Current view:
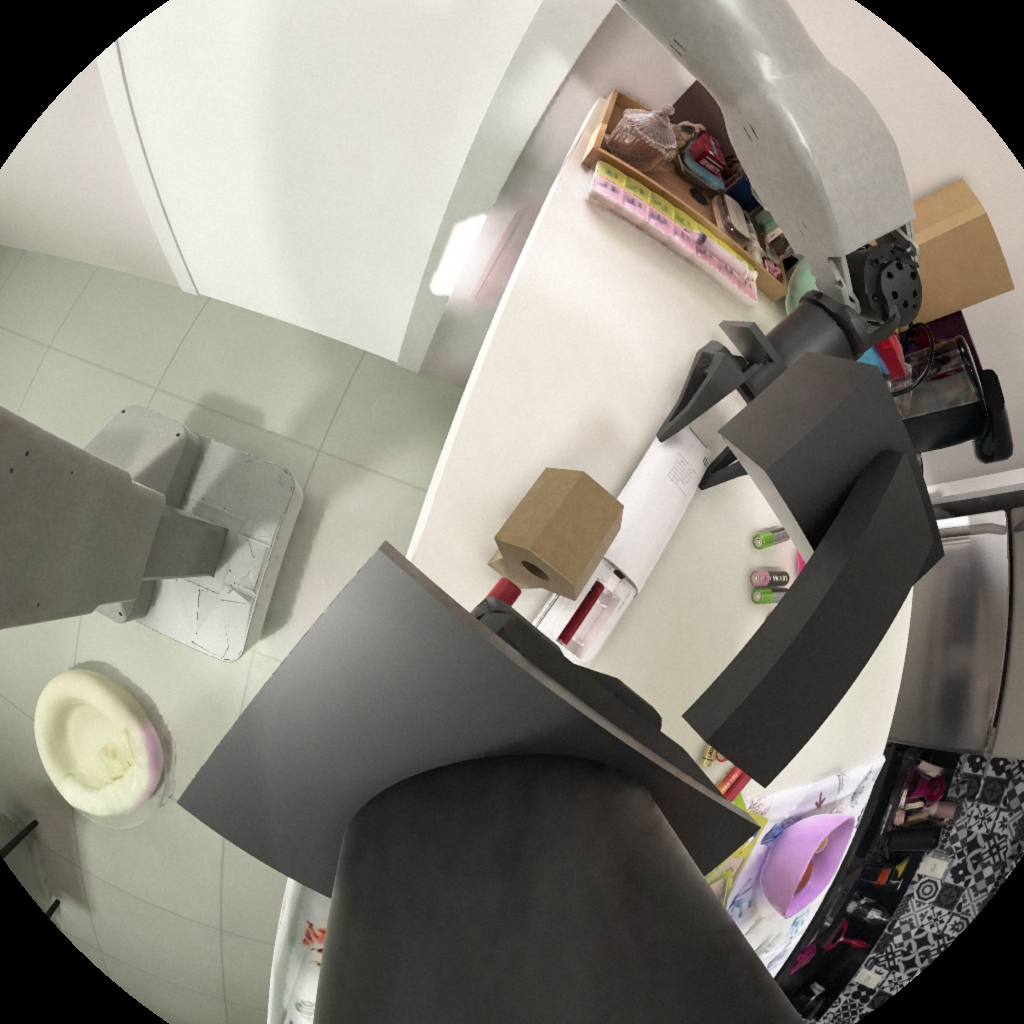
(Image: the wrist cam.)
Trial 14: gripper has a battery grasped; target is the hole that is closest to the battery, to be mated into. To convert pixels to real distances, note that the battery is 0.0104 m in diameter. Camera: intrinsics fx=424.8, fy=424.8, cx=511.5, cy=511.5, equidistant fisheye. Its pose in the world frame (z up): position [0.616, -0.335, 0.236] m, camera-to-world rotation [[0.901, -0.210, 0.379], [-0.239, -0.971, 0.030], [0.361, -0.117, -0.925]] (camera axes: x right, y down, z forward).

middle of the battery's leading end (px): (512, 583)
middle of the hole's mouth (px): (535, 570)
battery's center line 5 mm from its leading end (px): (504, 593)
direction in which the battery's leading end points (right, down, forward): [0.60, -0.74, 0.30]
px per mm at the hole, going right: 2.2
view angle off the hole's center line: 76°
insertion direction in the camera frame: [0.57, -0.76, 0.32]
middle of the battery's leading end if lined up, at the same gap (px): (516, 598)
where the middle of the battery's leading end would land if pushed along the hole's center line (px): (534, 552)
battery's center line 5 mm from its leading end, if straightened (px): (505, 594)
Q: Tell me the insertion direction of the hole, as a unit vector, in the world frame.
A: [0.79, 0.61, 0.00]
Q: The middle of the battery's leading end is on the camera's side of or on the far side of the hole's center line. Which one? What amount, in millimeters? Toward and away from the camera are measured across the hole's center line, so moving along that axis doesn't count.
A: camera's side, 24 mm
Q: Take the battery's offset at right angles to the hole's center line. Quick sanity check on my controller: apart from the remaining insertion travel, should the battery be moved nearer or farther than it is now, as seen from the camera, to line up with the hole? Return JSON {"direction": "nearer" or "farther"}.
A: {"direction": "farther"}
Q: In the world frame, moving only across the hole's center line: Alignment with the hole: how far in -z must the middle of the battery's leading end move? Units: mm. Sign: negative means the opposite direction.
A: +21
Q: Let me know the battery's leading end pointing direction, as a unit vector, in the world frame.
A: [0.81, 0.59, 0.02]
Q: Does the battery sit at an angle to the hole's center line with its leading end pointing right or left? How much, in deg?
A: right, 2°
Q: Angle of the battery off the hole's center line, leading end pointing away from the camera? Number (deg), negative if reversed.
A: -1
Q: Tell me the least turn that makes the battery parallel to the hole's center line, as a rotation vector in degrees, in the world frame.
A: [-1, 1, 2]
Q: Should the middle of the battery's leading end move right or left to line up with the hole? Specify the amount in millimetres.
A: right, 5 mm
